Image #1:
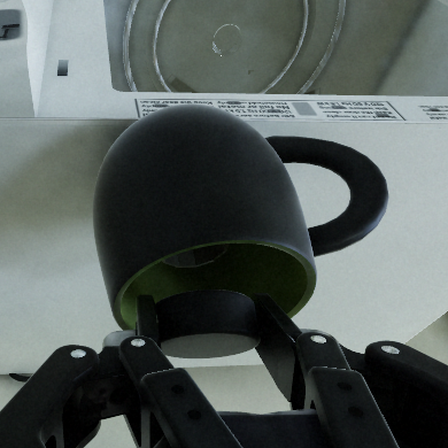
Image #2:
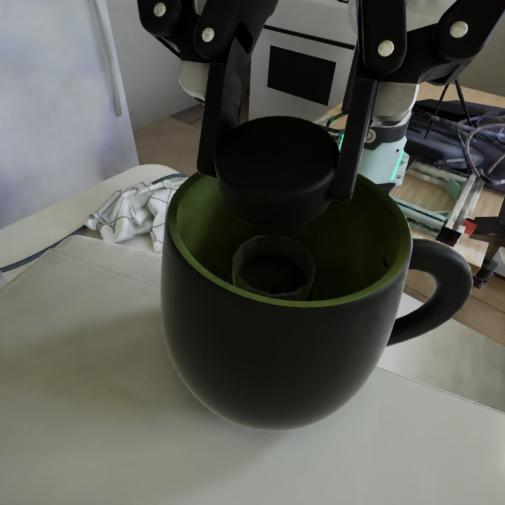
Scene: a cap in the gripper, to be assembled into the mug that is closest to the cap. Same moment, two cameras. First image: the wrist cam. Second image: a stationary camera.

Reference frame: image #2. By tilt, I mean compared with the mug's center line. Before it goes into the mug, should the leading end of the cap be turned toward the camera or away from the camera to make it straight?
toward
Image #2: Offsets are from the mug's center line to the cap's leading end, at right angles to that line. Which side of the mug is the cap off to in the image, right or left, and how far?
Left, 5.4 mm
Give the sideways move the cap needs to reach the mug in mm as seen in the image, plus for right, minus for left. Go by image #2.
+5.4 mm
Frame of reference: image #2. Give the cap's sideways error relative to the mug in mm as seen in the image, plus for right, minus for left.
-5.4 mm
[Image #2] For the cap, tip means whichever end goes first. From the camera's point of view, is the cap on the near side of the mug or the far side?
The far side.
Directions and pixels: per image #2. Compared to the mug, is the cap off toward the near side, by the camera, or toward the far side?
Toward the far side, 7.8 mm.
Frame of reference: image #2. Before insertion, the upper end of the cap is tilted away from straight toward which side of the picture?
Left
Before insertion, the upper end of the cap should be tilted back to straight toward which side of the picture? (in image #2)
Right
